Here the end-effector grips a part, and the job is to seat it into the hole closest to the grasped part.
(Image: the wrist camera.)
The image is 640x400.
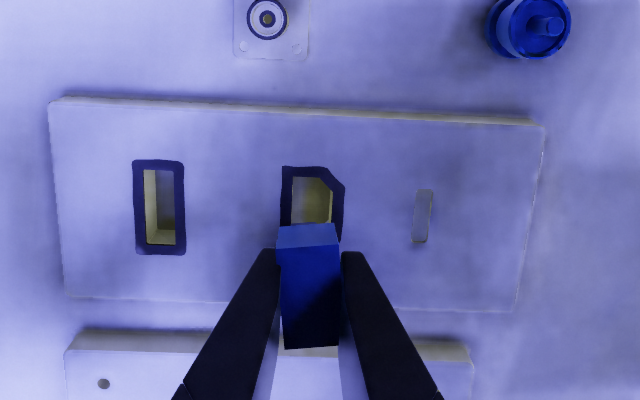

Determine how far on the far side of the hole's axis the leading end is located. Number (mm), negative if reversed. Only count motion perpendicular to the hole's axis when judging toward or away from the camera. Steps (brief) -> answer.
Leading end at (309, 255), hole at (311, 213)
Gap along the axis ≈ 5.4 mm
Pushed straight in, it lands at (309, 246)
Its miss has a component of 32.8 px away from the camera
Scale that way ≈ 3.77 px/mm
Offset = 32.8 / 3.77 = 8.7 mm
So: 8.7
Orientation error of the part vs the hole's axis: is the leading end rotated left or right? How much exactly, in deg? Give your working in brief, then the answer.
Leading end at (309, 255)
20 mm back along its center line: (310, 285)
If it were straight, that would be at (310, 294)
The difference has a component of 0.3 px right
At about 4.88 px/mm, that's 0.3 / 4.88 = 0.1 mm
Its back end leans asin(0.1 / 20) = 0° that way
So: 0 deg
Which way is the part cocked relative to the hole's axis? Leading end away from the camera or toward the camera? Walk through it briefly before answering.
If it were straight, the part would be seen about 24° from end-on
It's seen about 18° from end-on
Its back end leans 24 - 18 = 6° toward the camera, so its leading end points away from the camera
So: away
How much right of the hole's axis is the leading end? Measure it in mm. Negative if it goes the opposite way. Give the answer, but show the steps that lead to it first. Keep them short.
Leading end at (309, 255), hole at (311, 213)
Gap along the axis ≈ 5.4 mm
Pushed straight in, it lands at (309, 246)
Its miss has a component of 2.9 px left
Scale that way ≈ 4.03 px/mm
Offset = 2.9 / 4.03 = 0.7 mm
So: -0.7
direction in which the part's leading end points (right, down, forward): [-0.03, -0.21, 0.98]
